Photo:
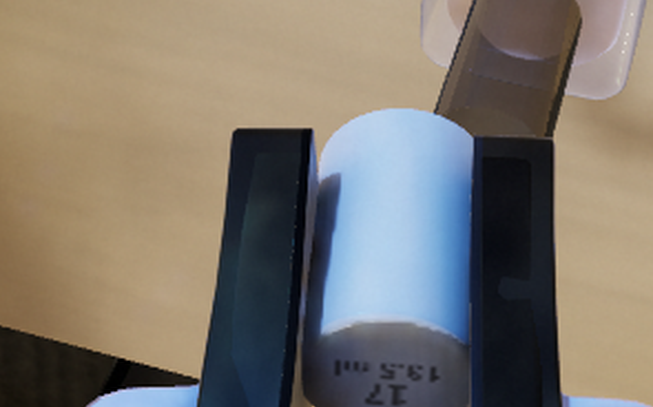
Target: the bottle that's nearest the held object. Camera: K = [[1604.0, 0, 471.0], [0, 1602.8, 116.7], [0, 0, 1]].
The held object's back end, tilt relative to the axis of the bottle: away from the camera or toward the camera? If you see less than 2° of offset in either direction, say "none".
Toward
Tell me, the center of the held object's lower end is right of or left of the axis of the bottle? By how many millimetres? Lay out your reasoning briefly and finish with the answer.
Leading end at (403, 172), bottle at (484, 154)
Gap along the axis ≈ 8.1 mm
Pushed straight on, it lands at (422, 121)
Its miss has a component of 69.8 px left
Scale that way ≈ 9.44 px/mm
Offset = 69.8 / 9.44 = 7.4 mm
So: Left, 7.4 mm
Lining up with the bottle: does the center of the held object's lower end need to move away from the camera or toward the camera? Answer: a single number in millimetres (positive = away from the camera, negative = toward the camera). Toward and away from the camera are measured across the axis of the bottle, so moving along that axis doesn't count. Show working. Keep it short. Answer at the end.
Leading end at (403, 172), bottle at (484, 154)
Gap along the axis ≈ 8.1 mm
Pushed straight on, it lands at (422, 121)
Its miss has a component of 11.3 px toward the camera
Scale that way ≈ 6.93 px/mm
Offset = 11.3 / 6.93 = 1.6 mm
So: 1.6
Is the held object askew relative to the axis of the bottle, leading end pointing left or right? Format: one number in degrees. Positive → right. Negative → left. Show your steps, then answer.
Leading end at (403, 172)
20 mm back along its center line: (392, 317)
If it were straight, that would be at (352, 314)
The difference has a component of 38.7 px right
At about 10.82 px/mm, that's 38.7 / 10.82 = 3.6 mm
Its back end leans asin(3.6 / 20) = 10° that way, so its leading end points left
So: -10
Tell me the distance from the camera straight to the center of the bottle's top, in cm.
17.1 cm
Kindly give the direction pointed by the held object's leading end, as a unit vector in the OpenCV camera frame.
[0.02, -0.65, 0.76]
